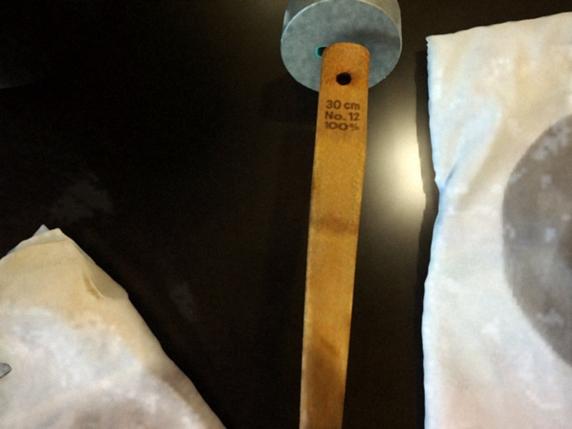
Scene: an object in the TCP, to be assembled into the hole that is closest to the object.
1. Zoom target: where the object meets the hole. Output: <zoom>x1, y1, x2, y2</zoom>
<zoom>190, 0, 450, 260</zoom>
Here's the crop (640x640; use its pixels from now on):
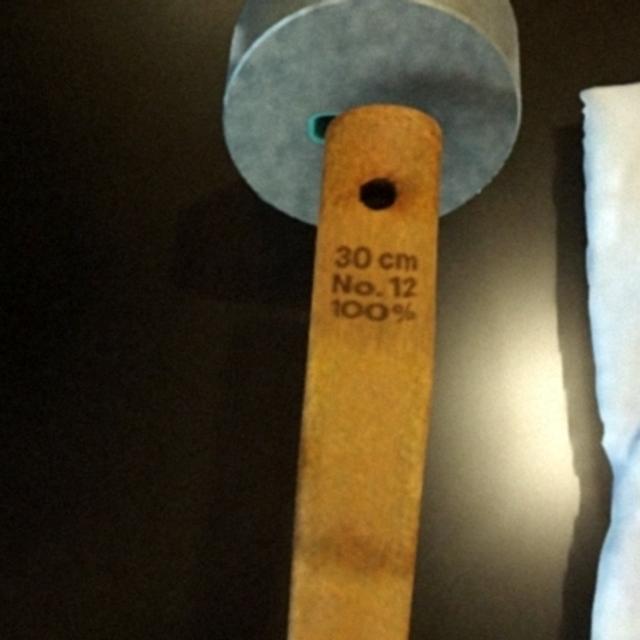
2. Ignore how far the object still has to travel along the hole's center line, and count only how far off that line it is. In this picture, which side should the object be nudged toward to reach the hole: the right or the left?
It should be nudged toward the left.
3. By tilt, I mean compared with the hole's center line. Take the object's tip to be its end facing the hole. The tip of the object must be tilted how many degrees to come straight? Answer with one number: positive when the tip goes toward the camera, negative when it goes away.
-7°
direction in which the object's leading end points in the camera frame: [0.10, -0.95, 0.30]
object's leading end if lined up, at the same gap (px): [366, 162]
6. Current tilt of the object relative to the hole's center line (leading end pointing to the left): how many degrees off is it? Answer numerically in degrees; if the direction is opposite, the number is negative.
-1
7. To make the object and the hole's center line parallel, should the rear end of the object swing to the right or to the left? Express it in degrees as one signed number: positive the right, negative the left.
1
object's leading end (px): [384, 116]
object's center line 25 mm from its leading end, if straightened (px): [380, 215]
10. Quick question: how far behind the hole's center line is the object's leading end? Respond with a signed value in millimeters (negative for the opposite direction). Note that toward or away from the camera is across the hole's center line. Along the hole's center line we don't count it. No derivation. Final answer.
-11
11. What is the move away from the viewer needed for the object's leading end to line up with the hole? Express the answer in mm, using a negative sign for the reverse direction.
11
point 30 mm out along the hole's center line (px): [362, 242]
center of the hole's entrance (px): [368, 131]
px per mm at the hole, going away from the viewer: 3.8
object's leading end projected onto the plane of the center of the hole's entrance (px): [385, 84]
